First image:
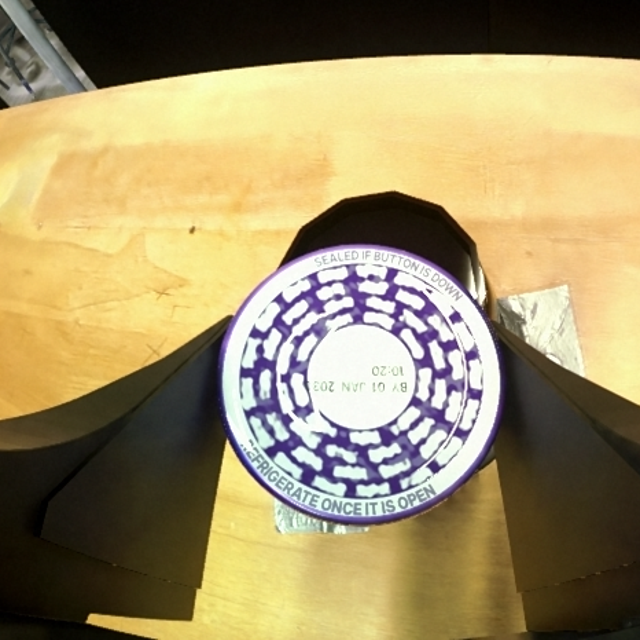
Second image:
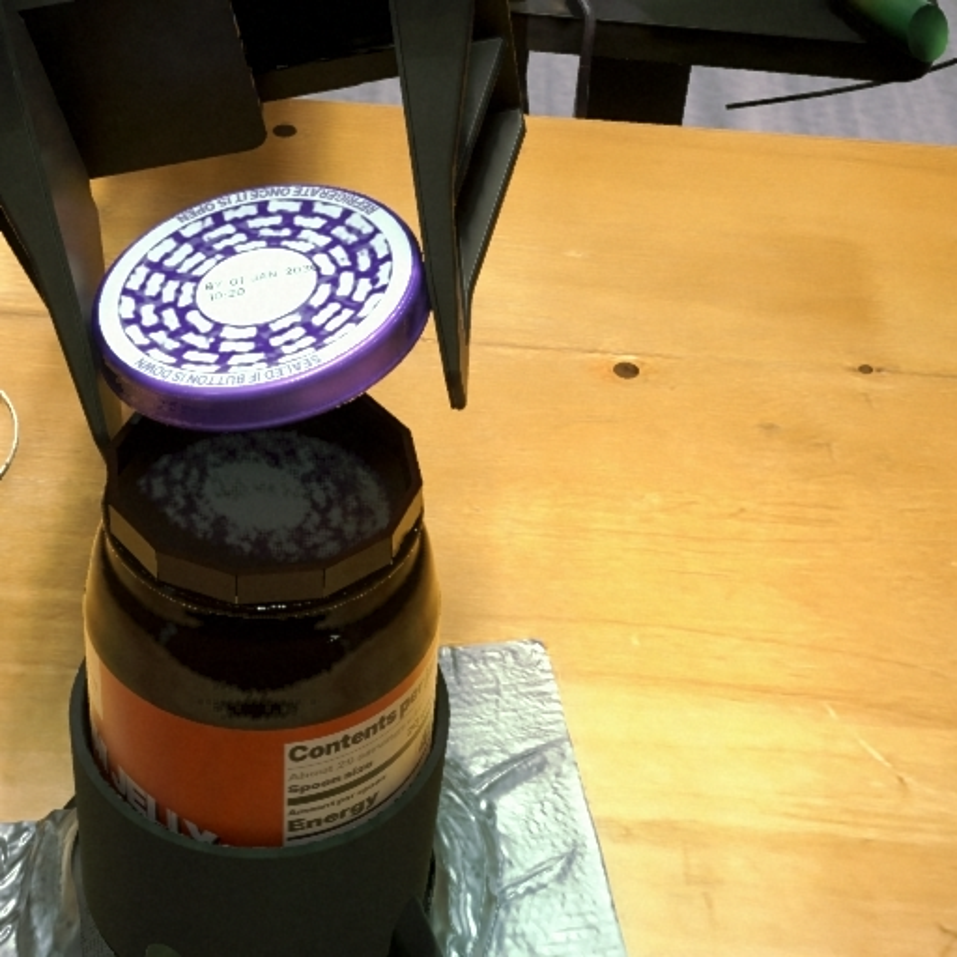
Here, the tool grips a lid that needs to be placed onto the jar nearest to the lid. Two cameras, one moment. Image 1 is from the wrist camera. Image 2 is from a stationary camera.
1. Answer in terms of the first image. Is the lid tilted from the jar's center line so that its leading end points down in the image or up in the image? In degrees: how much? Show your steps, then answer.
Leading end at (361, 384)
10 mm back along its center line: (361, 374)
If it were straight, that would be at (351, 374)
The difference has a component of 0.7 px up in the image
At about 4.48 px/mm, that's 0.7 / 4.48 = 0.2 mm
Its top leans asin(0.2 / 10) = 1° that way, so its leading end points down in the image
Final answer: down, 1 degree
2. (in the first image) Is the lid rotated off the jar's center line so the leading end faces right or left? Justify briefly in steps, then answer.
Leading end at (361, 384)
10 mm back along its center line: (361, 374)
If it were straight, that would be at (351, 374)
The difference has a component of 9.8 px right
At about 4.52 px/mm, that's 9.8 / 4.52 = 2.2 mm
Its top leans asin(2.2 / 10) = 13° that way, so its leading end points left
Final answer: left
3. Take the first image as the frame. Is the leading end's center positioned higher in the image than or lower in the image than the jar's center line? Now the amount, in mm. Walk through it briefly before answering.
Leading end at (361, 384), jar at (374, 283)
Gap along the axis ≈ 11.7 mm
Pushed straight on, it lands at (370, 392)
Its miss has a component of 109.8 px down in the image
Scale that way ≈ 3.62 px/mm
Offset = 109.8 / 3.62 = 30.3 mm
Final answer: lower, 30.3 mm
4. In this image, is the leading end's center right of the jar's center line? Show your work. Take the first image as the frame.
Leading end at (361, 384), jar at (374, 283)
Gap along the axis ≈ 11.7 mm
Pushed straight on, it lands at (370, 392)
Its miss has a component of 3.5 px left
Scale that way ≈ 3.73 px/mm
Offset = 3.5 / 3.73 = 0.9 mm
Final answer: no
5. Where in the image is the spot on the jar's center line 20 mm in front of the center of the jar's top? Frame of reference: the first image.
(359, 251)
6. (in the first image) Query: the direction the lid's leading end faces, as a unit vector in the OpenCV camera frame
[-0.04, 0.47, 0.88]
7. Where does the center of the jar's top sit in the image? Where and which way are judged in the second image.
(264, 465)
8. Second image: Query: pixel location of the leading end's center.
(265, 318)
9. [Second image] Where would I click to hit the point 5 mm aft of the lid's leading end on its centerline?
(259, 298)
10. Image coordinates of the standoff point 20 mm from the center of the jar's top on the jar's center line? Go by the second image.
(264, 382)
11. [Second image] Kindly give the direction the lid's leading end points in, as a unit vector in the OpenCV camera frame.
[0.14, 0.72, 0.68]
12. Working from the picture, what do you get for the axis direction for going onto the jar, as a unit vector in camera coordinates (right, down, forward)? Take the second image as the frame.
[-0.07, 0.75, 0.66]
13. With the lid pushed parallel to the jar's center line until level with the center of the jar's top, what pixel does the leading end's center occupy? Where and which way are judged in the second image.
(265, 365)
